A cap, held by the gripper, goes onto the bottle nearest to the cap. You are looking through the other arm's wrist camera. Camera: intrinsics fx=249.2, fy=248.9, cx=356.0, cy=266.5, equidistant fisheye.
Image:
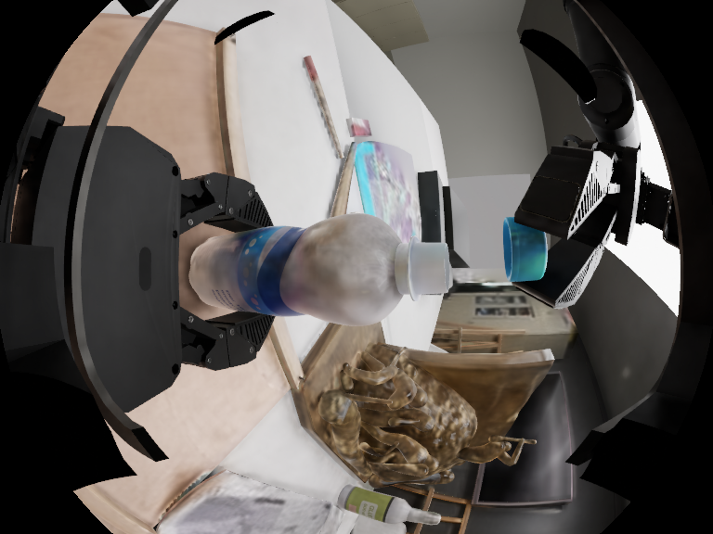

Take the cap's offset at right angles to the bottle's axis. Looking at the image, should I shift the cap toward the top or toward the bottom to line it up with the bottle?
Shift it toward the bottom of the image.
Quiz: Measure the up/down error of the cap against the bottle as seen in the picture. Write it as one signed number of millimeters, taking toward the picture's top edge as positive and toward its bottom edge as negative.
+8 mm
